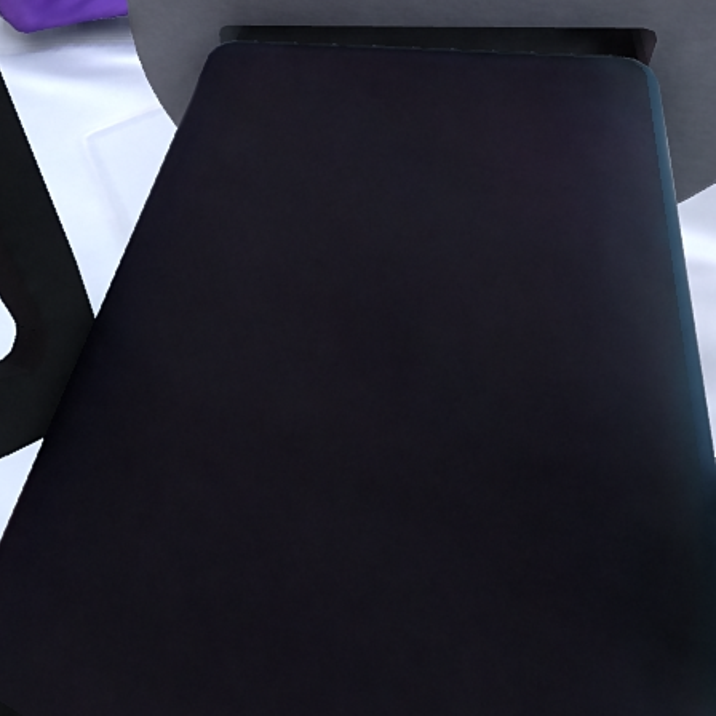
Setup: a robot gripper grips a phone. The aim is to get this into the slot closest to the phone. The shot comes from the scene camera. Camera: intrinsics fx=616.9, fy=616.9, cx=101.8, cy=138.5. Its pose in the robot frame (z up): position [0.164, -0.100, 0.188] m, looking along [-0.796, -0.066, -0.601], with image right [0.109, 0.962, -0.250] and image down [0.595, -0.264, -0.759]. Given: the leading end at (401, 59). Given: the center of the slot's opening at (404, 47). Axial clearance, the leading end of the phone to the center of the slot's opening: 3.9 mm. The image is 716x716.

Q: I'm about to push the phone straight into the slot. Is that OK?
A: No. Tilt the phone's back end 8 deg to the near side, pivoting on its leading end. Then push it straight in.
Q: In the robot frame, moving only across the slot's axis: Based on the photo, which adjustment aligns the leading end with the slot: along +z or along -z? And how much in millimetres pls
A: 0.0 mm
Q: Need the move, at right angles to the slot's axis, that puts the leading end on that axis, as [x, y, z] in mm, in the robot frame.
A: [0.0, 0.0, 0.0]
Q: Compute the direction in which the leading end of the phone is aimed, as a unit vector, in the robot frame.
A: [-0.83, 0.53, 0.15]
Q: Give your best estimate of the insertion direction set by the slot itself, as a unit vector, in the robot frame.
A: [-0.84, 0.54, 0.00]
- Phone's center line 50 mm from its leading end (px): (359, 296)
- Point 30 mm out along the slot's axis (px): (383, 150)
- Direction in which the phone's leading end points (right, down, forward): [0.38, -0.75, 0.54]
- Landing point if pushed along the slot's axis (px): (404, 47)
